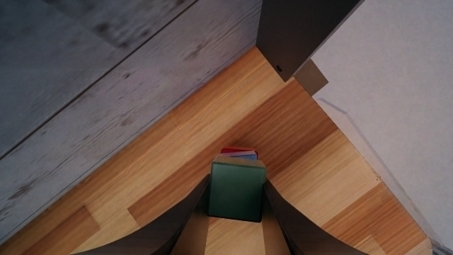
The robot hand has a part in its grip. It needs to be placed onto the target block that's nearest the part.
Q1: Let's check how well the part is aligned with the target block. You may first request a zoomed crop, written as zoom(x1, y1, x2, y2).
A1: zoom(190, 120, 290, 220)
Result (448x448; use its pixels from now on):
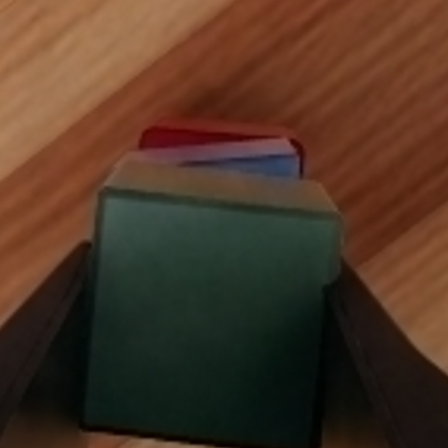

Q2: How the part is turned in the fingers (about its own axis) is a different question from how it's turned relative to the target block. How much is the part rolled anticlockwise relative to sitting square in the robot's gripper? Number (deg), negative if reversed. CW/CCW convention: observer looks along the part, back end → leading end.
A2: -6

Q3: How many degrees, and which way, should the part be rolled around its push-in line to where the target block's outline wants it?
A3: 11° counterclockwise.

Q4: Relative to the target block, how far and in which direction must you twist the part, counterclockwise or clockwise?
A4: Twist it 11° counterclockwise.
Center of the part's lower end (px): [210, 269]
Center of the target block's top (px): [210, 258]
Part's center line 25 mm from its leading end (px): [208, 315]
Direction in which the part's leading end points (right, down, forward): [0.05, 0.00, 1.00]
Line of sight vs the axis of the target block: 11°

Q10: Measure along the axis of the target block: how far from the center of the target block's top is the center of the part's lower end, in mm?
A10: Unclear from nearly end-on: about 2 to 20 mm. A look from the side would help.
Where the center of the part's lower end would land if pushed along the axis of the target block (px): [211, 258]
